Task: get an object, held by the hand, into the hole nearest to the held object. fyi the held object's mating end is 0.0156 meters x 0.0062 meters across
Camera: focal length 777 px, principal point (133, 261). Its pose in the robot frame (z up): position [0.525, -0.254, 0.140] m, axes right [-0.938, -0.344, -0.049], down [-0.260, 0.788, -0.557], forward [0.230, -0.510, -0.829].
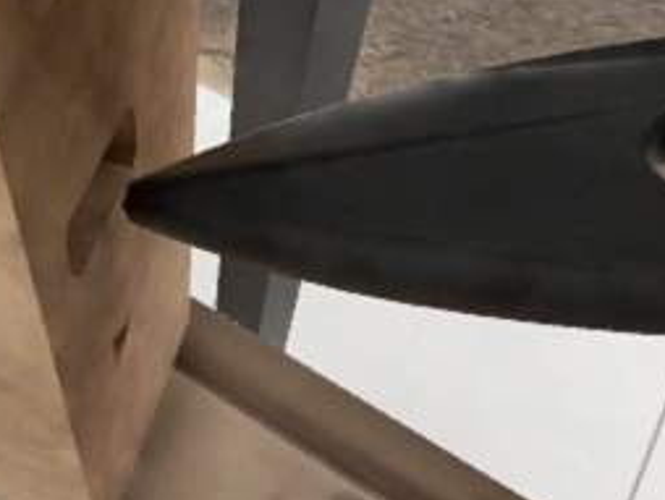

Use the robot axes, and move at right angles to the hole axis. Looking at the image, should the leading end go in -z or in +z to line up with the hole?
+z
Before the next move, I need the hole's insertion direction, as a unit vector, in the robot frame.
[1.00, 0.00, 0.00]
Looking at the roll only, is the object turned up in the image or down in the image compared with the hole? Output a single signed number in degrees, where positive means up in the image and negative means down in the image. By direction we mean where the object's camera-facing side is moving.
-4.3
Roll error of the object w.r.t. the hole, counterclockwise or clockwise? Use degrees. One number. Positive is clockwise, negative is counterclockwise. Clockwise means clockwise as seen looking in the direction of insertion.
-4.3
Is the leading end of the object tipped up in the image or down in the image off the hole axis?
down
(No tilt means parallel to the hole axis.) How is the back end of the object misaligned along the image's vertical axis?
Tilted up
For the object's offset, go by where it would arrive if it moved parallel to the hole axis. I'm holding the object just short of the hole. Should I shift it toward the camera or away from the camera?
I should shift it toward the camera.
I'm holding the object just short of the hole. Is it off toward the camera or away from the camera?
It's off away from the camera.
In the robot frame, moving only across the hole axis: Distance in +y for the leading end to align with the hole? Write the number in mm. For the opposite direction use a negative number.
2.3
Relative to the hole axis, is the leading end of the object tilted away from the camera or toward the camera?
away
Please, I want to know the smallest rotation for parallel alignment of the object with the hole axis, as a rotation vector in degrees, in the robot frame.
[0, -12, -11]
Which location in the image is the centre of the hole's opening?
(104, 191)
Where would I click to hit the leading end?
(127, 202)
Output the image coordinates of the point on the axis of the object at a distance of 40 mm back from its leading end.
(538, 184)
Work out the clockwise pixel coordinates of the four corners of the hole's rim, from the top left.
(134, 95), (137, 158), (73, 290), (62, 233)
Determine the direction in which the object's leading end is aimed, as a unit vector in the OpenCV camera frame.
[-0.96, 0.02, 0.29]
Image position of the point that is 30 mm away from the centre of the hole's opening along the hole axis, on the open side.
(401, 268)
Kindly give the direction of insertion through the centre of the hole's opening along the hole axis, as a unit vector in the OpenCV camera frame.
[-0.94, -0.26, 0.23]
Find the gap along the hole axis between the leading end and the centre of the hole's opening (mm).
1.5 mm
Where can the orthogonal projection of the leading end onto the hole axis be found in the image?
(117, 195)
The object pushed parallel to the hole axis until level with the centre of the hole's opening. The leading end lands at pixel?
(115, 199)
